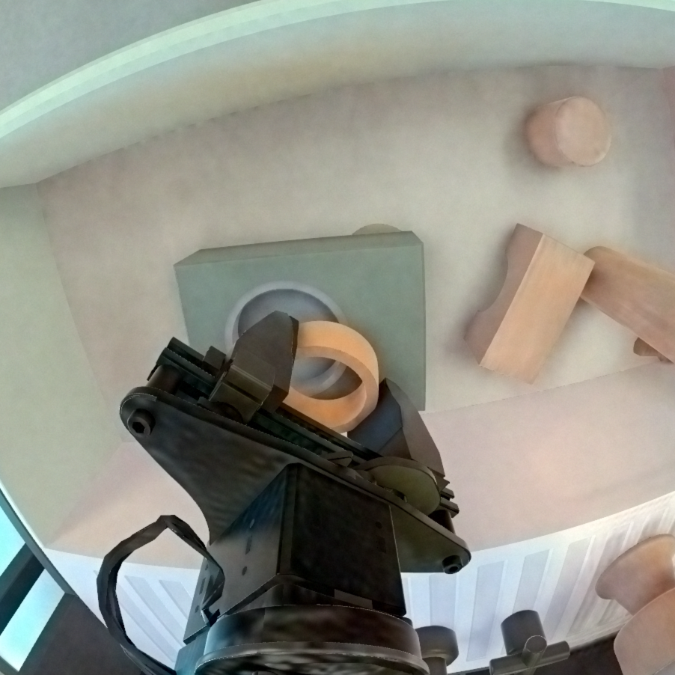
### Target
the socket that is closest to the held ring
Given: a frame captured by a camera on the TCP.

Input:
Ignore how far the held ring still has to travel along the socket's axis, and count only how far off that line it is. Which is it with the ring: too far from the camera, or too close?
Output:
Too far from the camera, 0.7 mm.
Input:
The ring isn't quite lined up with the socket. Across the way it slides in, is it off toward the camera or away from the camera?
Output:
away
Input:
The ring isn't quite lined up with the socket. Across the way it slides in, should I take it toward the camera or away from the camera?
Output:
toward
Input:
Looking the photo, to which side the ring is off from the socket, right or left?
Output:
Right
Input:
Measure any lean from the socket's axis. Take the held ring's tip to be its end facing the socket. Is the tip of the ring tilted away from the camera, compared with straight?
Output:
No
